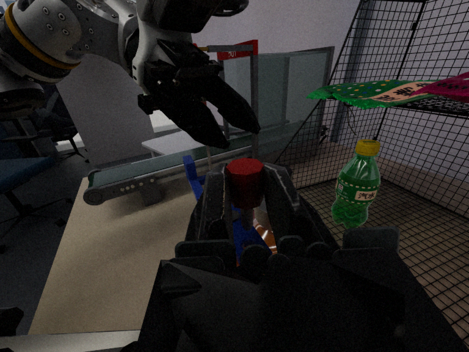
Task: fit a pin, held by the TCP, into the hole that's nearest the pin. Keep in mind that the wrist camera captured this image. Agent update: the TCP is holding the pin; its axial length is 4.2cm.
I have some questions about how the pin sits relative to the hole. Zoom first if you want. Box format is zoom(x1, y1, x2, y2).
zoom(190, 190, 290, 290)
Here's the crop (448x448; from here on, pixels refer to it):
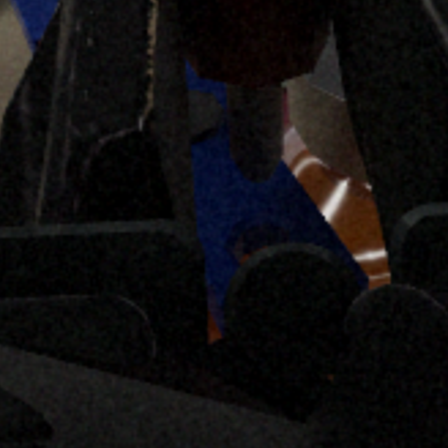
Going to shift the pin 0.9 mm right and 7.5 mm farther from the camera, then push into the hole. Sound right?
No. That move goes the wrong way. Shift the pin 0.9 mm right and 7.5 mm closer to the camera. Then slide it straight in.
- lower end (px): (257, 172)
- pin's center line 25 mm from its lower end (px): (251, 18)
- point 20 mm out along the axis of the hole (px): (262, 126)
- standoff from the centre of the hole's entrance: 5.1 mm
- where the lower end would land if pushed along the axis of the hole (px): (258, 200)
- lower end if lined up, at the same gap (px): (266, 216)
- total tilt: 0.6 degrees
